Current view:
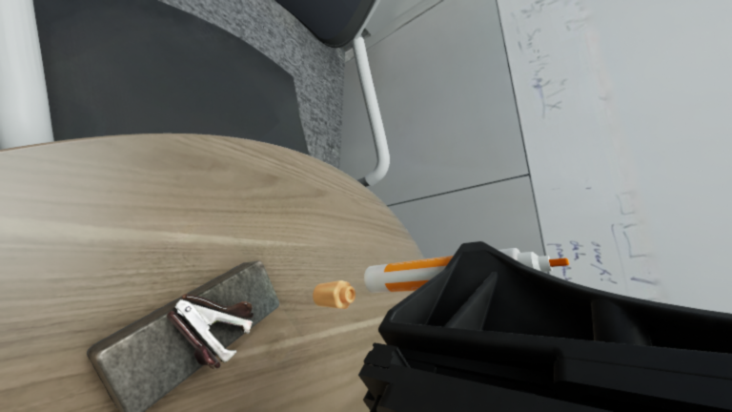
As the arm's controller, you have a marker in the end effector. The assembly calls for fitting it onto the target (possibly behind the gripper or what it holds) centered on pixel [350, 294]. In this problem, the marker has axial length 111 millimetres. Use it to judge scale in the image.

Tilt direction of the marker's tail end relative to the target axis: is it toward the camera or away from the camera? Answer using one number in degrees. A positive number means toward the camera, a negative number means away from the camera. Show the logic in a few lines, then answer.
If it were straight, the marker would be seen about 54° from end-on
It's seen about 51° from end-on
Its tail end leans 54 - 51 = 3° toward the camera, so its leading end points away from the camera
=> 3
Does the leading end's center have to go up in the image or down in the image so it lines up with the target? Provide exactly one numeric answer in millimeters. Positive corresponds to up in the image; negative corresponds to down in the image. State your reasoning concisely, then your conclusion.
Leading end at [372, 279], target at [350, 294]
Gap along the axis ≈ 11.8 mm
Pushed straight on, it lands at [358, 280]
Its miss has a component of 14.5 px up in the image
Scale that way ≈ 1.52 px/mm
Offset = 14.5 / 1.52 = 9.5 mm
=> -9.5
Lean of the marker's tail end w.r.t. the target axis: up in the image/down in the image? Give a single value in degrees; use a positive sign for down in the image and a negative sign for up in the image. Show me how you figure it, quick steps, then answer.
Leading end at [372, 279]
50 mm back along its center line: [440, 273]
If it were straight, that would be at [442, 276]
The difference has a component of 2.8 px up in the image
At about 1.81 px/mm, that's 2.8 / 1.81 = 1.5 mm
Its tail end leans asin(1.5 / 50) = 2° that way, so its leading end points down in the image
=> -2
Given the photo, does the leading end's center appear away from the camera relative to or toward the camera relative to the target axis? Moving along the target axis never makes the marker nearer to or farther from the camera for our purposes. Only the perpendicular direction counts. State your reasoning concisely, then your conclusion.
Leading end at [372, 279], target at [350, 294]
Gap along the axis ≈ 11.8 mm
Pushed straight on, it lands at [358, 280]
Its miss has a component of 7.8 px away from the camera
Scale that way ≈ 0.94 px/mm
Offset = 7.8 / 0.94 = 8.3 mm
=> Away
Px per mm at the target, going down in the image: 1.6
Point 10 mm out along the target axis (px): [362, 294]
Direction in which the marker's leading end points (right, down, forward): [-0.76, 0.23, 0.61]
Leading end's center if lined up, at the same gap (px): [364, 294]
